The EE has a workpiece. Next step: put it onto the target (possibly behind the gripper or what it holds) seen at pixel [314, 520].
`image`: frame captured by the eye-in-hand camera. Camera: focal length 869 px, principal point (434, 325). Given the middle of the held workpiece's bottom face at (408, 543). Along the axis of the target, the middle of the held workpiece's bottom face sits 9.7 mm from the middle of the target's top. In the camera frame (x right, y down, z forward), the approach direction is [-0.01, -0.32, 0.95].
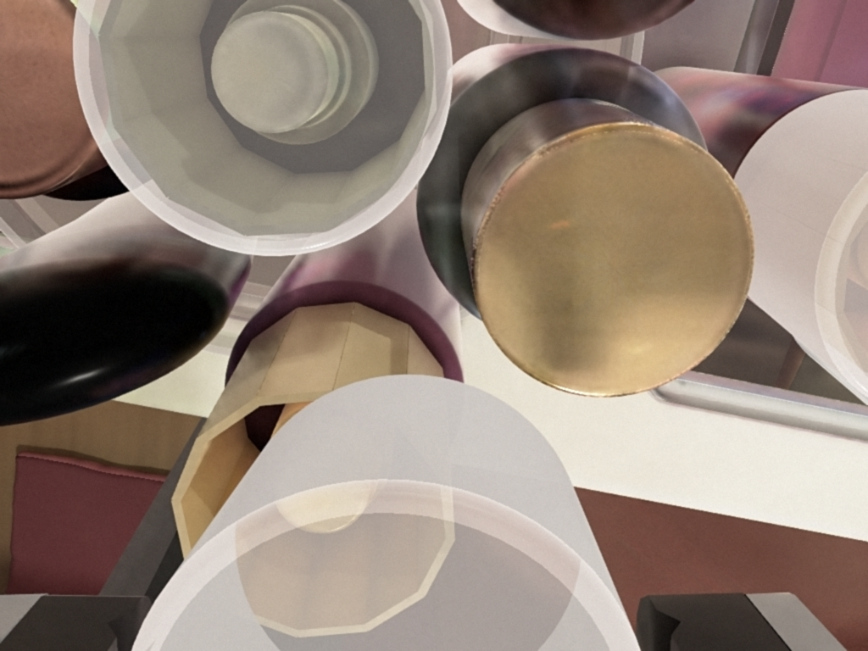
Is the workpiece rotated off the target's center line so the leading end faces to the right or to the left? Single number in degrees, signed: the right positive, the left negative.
2

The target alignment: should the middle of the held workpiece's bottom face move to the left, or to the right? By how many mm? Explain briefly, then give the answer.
Leading end at (408, 543), target at (314, 520)
Gap along the axis ≈ 9.7 mm
Pushed straight on, it lands at (410, 508)
Its miss has a component of 93.3 px to the right
Scale that way ≈ 6.6 px/mm
Offset = 93.3 / 6.6 = 14.1 mm
Answer: 14.1 mm left

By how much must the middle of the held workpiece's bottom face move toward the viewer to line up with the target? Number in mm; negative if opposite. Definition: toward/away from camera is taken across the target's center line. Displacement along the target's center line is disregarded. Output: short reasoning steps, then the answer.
Leading end at (408, 543), target at (314, 520)
Gap along the axis ≈ 9.7 mm
Pushed straight on, it lands at (410, 508)
Its miss has a component of 23.6 px toward the viewer
Scale that way ≈ 5.79 px/mm
Offset = 23.6 / 5.79 = 4.1 mm
Answer: -4.1

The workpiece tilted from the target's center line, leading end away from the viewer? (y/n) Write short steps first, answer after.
If it were straight, the workpiece would be seen about 33° from end-on
It's seen about 22° from end-on
Its rear end leans 33 - 22 = 11° toward the viewer, so its leading end points away from the viewer
Answer: yes

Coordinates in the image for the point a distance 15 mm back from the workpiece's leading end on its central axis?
(405, 591)

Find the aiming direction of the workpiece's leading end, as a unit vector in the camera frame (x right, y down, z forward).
[0.00, -0.14, 0.99]

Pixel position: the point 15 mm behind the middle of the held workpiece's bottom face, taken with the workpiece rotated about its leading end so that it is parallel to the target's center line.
(406, 611)

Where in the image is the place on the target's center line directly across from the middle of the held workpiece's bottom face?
(306, 557)
